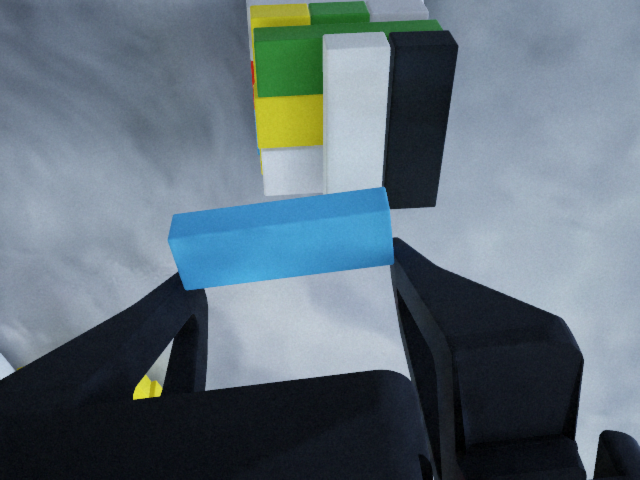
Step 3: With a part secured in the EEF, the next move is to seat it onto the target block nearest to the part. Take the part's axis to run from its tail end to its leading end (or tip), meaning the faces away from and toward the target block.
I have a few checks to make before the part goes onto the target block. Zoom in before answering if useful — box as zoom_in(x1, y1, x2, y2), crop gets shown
zoom_in(60, 0, 410, 350)
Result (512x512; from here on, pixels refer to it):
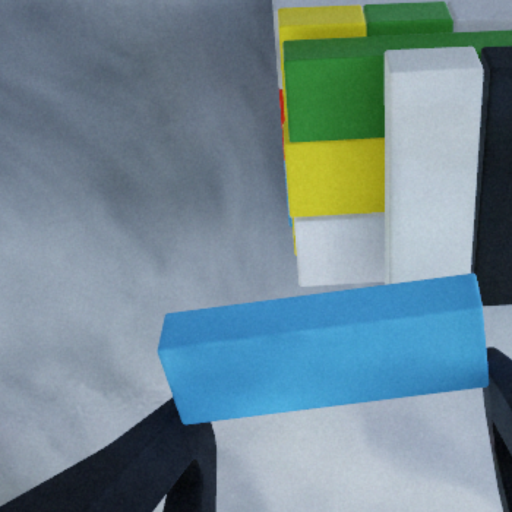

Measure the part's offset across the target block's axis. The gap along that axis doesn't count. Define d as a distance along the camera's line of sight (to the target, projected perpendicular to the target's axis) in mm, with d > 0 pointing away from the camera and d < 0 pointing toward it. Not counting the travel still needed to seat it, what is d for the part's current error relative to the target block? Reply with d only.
6.0

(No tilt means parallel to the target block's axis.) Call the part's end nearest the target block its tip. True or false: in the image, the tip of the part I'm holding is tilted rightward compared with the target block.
True

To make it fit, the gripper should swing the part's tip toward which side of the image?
Left

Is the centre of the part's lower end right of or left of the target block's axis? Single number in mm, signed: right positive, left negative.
-4.4

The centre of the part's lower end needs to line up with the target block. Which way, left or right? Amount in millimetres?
4.4 mm right

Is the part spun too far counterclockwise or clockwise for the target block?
Counterclockwise

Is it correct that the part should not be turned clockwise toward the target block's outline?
No
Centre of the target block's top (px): (335, 180)
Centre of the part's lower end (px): (326, 331)
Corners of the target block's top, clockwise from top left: (281, 144), (385, 137), (386, 213), (288, 220)
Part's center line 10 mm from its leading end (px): (326, 369)
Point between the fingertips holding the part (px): (344, 396)
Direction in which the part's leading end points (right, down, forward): [-0.04, -0.62, 0.78]
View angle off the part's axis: 37 degrees
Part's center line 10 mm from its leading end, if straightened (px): (330, 369)
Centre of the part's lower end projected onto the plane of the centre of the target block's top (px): (315, 209)
